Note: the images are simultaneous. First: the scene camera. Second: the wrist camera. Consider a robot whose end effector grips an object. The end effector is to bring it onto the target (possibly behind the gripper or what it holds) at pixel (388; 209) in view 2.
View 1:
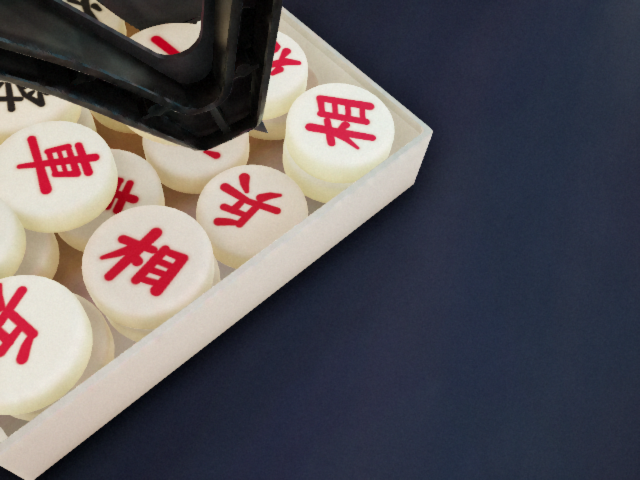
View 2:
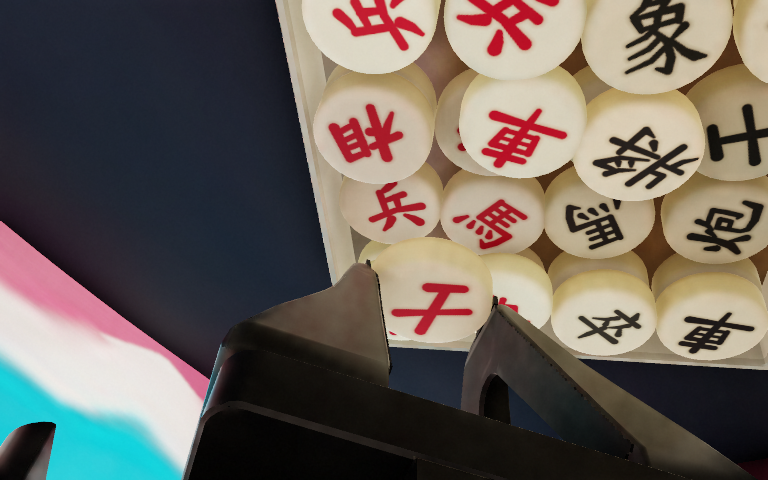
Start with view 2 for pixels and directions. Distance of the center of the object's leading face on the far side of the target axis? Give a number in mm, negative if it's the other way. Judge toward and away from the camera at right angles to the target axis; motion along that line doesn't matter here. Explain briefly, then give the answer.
View 2: leading end at (431, 276), target at (388, 209)
View 1: leading end at (183, 99), target at (252, 206)
Let g be the gap along the axis, d the offset away from view 2's camera, and s the offset to the right in view 2
s ≈ 12.6 mm
In view 2 it looks 12.0 mm out along the axis: 0.67 g + 0.74 d - 0.04 s = 12.0
In view 1 it looks -13.8 mm across the axis (right is positive): 0.88 d - 0.48 s = -13.8
Solving: g = 28.4 mm, d = -8.8 mm
Final answer: -8.8

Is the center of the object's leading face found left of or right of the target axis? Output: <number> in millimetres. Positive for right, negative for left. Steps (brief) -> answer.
Leading end at (431, 276), target at (388, 209)
Gap along the axis ≈ 28.2 mm
Pushed straight on, it lands at (443, 192)
Its miss has a component of 50.8 px right
Scale that way ≈ 4.02 px/mm
Offset = 50.8 / 4.02 = 12.6 mm
Final answer: 12.6

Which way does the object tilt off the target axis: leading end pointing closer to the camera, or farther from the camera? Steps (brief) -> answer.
If it were straight, the object would be seen about 47° from end-on
It's seen about 48° from end-on
Its back end leans 48 - 47 = 1° farther from the camera, so its leading end points closer to the camera
Final answer: closer

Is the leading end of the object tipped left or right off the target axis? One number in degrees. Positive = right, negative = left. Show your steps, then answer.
Leading end at (431, 276)
10 mm back along its center line: (427, 311)
If it were straight, that would be at (426, 310)
The difference has a component of 1.3 px right
At about 4.81 px/mm, that's 1.3 / 4.81 = 0.3 mm
Its back end leans asin(0.3 / 10) = 2° that way, so its leading end points left
Final answer: -2
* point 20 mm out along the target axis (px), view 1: (252, 153)
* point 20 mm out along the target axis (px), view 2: (376, 266)
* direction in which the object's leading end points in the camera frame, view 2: [0.13, -0.71, 0.69]
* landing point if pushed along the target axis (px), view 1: (194, 181)
